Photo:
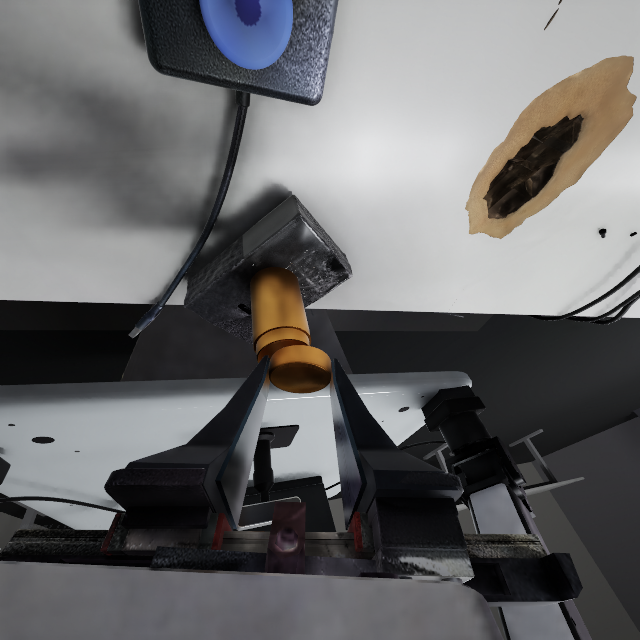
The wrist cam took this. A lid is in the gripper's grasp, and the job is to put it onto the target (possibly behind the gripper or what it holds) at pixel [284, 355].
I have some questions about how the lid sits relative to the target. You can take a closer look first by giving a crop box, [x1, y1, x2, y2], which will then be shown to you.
[230, 310, 360, 440]
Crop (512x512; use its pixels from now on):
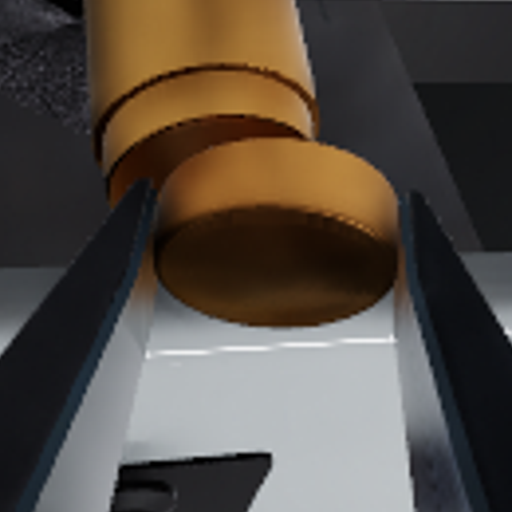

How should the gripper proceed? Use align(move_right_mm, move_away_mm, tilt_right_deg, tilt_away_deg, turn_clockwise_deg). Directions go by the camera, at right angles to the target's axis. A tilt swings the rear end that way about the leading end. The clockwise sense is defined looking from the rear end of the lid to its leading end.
align(-8.4, -1.1, 11, 1, 0)

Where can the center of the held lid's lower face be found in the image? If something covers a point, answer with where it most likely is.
[279, 208]

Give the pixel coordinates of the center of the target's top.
[214, 180]

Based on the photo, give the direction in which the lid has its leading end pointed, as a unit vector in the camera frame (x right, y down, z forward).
[0.00, -0.74, 0.67]

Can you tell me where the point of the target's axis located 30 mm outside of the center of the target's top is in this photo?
[242, 378]

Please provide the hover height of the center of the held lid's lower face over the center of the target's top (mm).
6

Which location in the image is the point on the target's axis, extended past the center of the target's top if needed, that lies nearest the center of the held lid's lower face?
[219, 214]

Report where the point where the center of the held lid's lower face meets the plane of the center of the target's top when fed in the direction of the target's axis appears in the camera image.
[273, 175]

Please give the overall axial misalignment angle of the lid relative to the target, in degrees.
11
